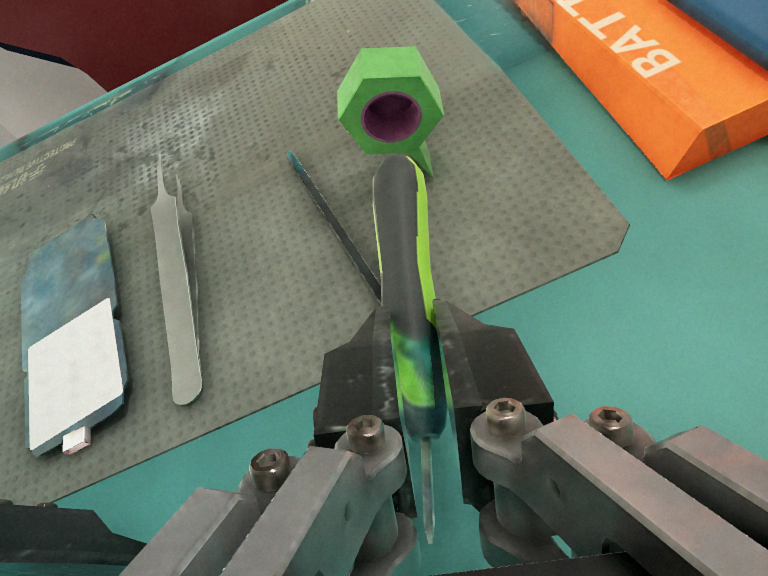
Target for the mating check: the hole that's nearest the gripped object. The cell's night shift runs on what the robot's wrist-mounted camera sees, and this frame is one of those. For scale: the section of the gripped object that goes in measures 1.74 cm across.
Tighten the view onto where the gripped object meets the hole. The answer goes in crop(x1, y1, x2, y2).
crop(190, 30, 540, 380)
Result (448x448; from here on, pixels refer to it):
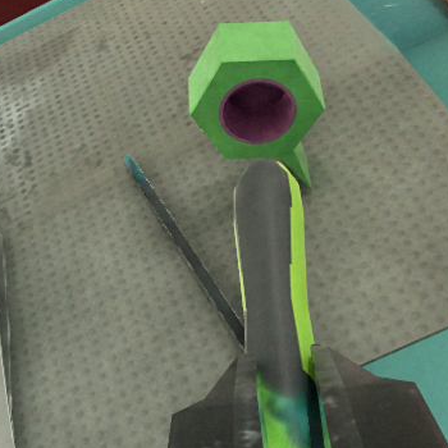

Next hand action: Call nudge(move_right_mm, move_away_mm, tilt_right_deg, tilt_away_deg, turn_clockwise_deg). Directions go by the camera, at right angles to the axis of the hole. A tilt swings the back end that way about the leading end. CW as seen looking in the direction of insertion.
nudge(-0.1, 0.2, 1, -1, 0)
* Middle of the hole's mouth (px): [257, 112]
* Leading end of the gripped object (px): [265, 174]
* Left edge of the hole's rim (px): [222, 117]
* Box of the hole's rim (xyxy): [222, 82, 292, 141]
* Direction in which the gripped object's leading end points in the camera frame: [-0.05, -0.83, 0.55]
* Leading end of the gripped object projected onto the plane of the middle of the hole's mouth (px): [258, 112]
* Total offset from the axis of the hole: 0.2 mm
